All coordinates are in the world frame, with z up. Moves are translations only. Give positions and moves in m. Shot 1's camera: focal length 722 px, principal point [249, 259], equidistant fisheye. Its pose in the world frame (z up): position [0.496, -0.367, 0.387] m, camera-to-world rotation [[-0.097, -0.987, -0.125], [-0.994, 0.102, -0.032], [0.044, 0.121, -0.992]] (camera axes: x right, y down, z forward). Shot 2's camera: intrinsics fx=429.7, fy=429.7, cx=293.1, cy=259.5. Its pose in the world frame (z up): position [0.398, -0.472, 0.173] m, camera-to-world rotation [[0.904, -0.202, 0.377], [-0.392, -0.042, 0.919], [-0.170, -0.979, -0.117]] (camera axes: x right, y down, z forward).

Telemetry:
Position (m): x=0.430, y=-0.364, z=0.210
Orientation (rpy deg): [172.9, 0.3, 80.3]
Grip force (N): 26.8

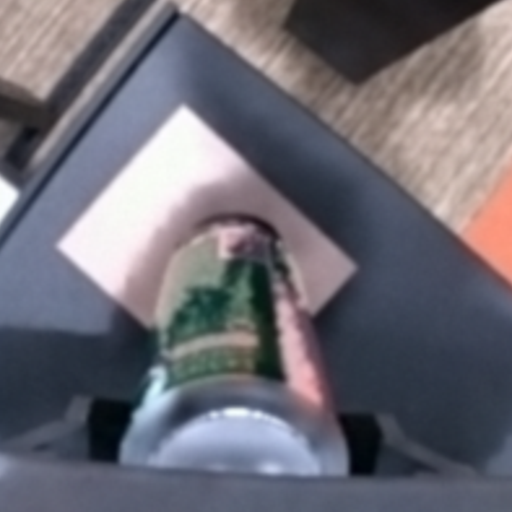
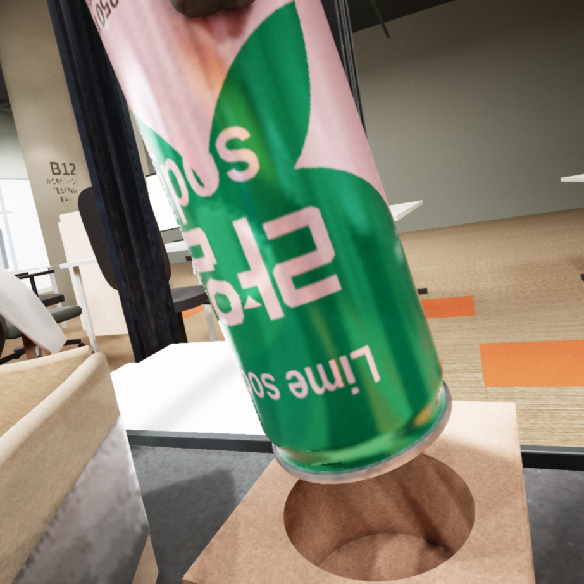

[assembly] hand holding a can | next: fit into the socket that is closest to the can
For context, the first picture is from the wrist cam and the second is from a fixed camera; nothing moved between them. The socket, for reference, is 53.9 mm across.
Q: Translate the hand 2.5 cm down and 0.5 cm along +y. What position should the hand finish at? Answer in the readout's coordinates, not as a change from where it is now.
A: x=0.430, y=-0.359, z=0.185
